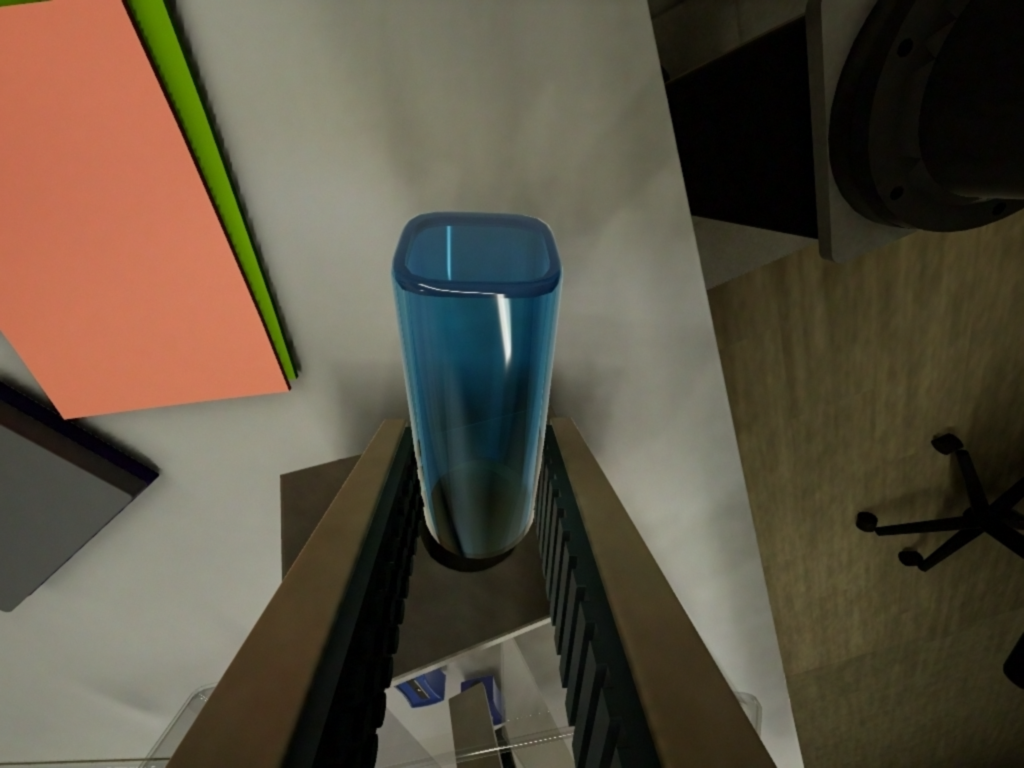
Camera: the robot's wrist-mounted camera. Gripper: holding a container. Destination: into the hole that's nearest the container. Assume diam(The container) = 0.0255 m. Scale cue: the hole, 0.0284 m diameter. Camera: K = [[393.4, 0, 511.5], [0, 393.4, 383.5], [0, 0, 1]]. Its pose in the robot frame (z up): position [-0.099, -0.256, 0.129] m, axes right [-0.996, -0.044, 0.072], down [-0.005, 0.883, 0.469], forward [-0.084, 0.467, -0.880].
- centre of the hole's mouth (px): [471, 515]
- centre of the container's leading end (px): [480, 502]
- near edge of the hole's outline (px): [471, 572]
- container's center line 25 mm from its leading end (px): [479, 436]
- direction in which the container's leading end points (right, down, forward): [-0.05, 0.71, 0.71]
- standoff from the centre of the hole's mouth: 19 mm
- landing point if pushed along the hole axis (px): [479, 525]
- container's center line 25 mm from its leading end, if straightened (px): [481, 455]

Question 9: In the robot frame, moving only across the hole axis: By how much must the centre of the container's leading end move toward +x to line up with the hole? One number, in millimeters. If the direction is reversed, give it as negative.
2

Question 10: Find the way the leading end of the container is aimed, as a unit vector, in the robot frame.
[-0.01, 0.96, -0.30]

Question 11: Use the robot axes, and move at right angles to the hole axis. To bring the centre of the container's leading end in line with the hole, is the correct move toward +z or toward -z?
-z

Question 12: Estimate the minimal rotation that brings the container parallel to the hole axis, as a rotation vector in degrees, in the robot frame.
[-9, 0, 0]

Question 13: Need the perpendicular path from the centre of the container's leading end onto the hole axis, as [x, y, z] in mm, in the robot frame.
[2.2, -1.2, -2.5]

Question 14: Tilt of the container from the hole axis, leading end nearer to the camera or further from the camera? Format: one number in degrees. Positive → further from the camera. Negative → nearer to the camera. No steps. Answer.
-9

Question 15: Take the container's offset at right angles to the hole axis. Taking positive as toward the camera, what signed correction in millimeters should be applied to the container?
-3 mm

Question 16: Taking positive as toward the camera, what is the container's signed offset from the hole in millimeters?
+3 mm
